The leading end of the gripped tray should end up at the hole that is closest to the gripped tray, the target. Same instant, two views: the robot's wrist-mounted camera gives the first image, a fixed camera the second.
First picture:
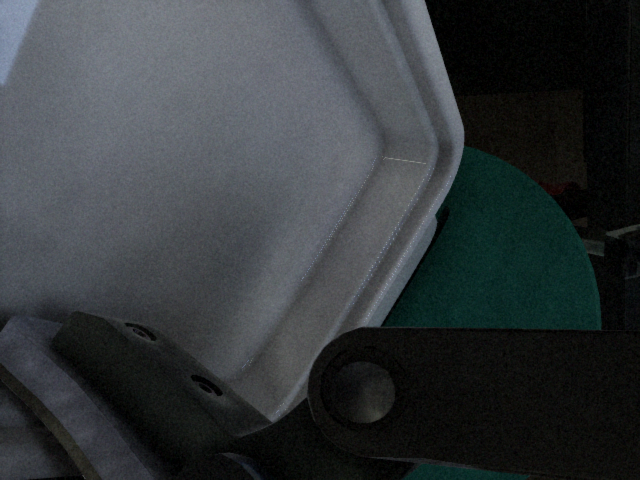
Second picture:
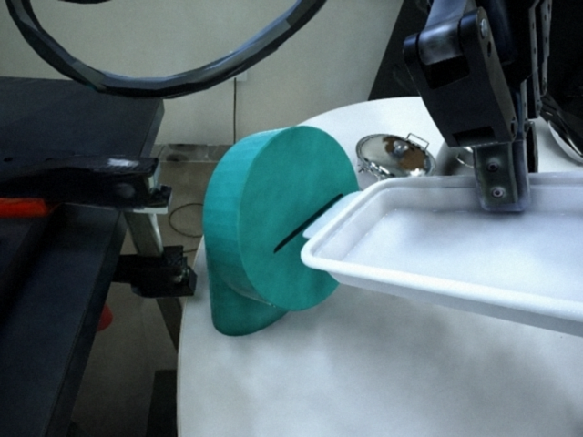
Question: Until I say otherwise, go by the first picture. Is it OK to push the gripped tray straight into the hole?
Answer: No. Move the gripped tray 3.4 mm to the left and 3.4 mm toward the top of the picture. Then push it straight in.
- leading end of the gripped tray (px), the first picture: (388, 309)
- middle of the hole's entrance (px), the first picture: (388, 308)
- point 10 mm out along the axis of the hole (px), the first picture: (379, 301)
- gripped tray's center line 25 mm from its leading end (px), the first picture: (361, 289)
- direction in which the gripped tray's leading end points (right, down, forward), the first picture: [0.39, 0.32, 0.87]
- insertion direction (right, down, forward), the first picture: [0.39, 0.33, 0.86]
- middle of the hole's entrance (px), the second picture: (311, 219)
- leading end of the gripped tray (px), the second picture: (324, 213)
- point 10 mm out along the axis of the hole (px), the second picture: (323, 220)
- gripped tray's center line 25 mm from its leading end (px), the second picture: (358, 215)
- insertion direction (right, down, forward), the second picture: [-0.72, -0.06, 0.70]
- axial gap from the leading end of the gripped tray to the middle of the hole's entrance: 12.5 mm
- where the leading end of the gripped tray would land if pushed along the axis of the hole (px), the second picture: (309, 212)
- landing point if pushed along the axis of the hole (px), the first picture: (399, 317)
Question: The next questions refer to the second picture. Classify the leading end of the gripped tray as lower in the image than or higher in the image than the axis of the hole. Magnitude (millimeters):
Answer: 4.4 mm higher
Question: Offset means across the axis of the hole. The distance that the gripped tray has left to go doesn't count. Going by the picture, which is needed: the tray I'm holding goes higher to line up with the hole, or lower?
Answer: lower
